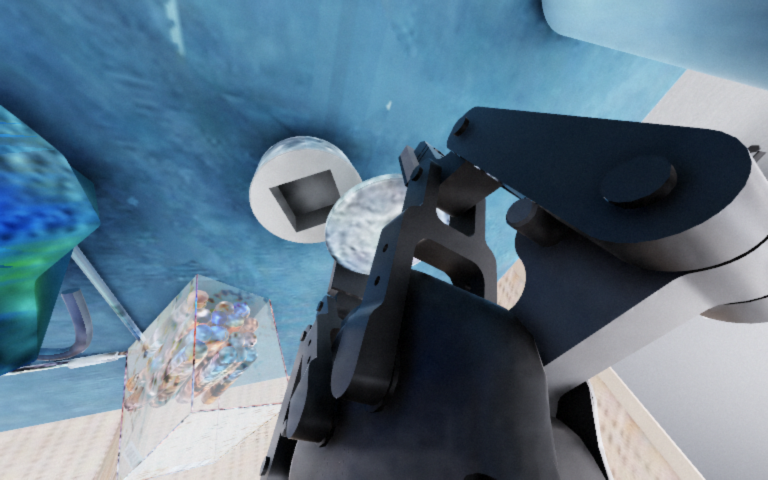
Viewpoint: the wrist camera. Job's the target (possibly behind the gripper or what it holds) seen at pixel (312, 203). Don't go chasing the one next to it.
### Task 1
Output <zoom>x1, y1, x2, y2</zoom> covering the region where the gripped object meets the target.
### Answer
<zoom>110, 0, 520, 410</zoom>
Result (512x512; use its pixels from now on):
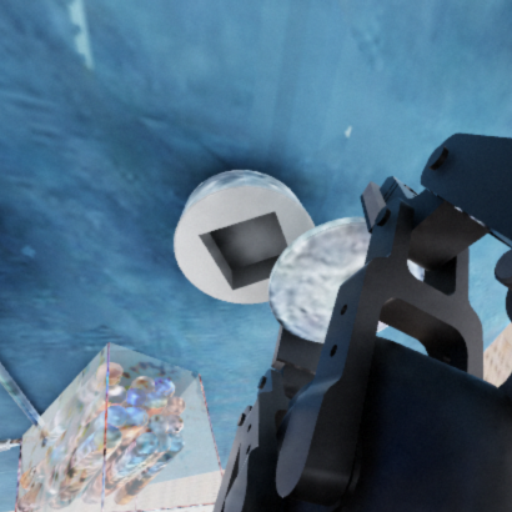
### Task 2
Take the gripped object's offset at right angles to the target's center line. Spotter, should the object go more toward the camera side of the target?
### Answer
Yes
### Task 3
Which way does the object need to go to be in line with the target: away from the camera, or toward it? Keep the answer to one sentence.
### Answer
It needs to go toward the camera.
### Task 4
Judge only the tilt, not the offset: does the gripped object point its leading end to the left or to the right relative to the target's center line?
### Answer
Right
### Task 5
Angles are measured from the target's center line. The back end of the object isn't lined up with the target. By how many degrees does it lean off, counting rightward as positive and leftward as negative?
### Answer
-4°
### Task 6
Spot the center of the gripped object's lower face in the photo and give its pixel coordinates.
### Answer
(347, 286)
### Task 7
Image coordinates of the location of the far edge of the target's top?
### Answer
(273, 301)
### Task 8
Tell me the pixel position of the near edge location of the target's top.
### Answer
(222, 188)
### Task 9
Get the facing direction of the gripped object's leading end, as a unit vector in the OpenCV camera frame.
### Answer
[-0.22, -0.68, 0.70]
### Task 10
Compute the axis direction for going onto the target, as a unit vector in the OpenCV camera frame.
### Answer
[-0.29, -0.67, 0.69]
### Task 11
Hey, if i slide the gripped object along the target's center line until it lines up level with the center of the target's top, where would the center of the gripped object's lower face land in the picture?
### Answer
(330, 251)
